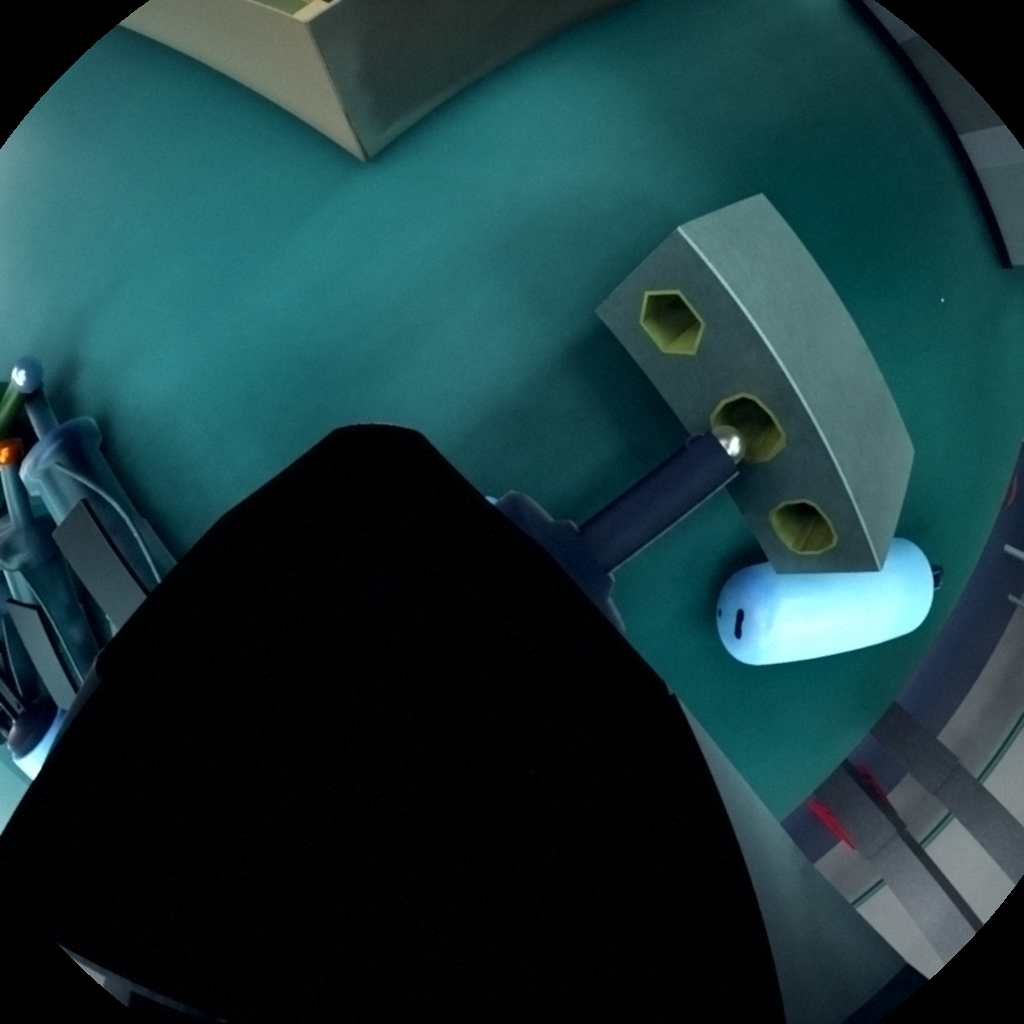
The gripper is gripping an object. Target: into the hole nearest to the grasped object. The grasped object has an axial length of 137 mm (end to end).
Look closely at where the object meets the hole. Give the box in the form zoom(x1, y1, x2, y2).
zoom(530, 350, 810, 630)
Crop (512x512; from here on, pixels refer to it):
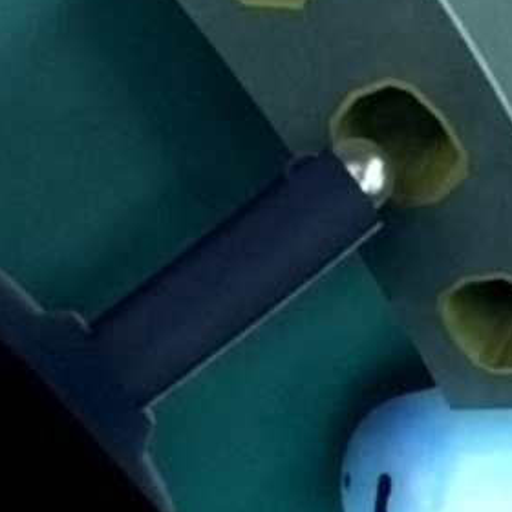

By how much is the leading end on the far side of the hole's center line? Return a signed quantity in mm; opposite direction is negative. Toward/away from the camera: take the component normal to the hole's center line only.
0

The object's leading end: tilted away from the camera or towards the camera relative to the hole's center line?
towards

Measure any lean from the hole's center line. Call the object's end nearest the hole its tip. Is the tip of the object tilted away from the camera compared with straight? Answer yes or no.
no

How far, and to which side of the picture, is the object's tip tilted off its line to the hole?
12° to the right

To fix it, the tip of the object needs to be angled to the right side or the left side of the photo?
It needs to be angled to the left side.

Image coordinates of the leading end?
(385, 153)

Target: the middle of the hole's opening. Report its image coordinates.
(396, 146)

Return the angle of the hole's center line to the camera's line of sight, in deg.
43

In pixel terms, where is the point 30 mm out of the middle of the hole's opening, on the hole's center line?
(238, 346)

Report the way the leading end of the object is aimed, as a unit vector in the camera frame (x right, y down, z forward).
[0.77, -0.61, -0.20]

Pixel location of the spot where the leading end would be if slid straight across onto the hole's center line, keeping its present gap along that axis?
(388, 157)

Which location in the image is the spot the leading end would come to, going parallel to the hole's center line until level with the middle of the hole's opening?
(393, 142)

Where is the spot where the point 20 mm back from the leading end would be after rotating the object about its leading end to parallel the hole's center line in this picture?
(286, 279)
